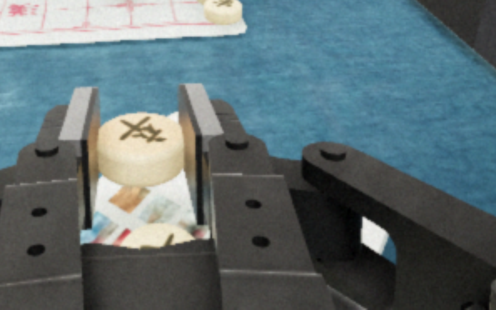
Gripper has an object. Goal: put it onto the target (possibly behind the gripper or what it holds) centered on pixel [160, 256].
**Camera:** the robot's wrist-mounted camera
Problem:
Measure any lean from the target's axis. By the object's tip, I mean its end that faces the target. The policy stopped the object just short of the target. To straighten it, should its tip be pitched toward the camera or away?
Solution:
Its tip should be pitched away from the camera.
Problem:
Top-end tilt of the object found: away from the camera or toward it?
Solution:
The top end is tilted 11° away from the camera.
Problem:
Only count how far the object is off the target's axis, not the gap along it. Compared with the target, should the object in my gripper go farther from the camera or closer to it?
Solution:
It should go closer to the camera.
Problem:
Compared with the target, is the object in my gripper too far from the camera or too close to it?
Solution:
It's too far from the camera.
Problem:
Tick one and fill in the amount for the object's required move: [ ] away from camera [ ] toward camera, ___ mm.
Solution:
Toward camera, 9.5 mm
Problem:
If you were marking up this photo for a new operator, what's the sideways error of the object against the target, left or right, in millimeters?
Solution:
Left, 4.9 mm
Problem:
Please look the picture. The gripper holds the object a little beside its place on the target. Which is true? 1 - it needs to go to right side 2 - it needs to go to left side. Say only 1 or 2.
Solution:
1
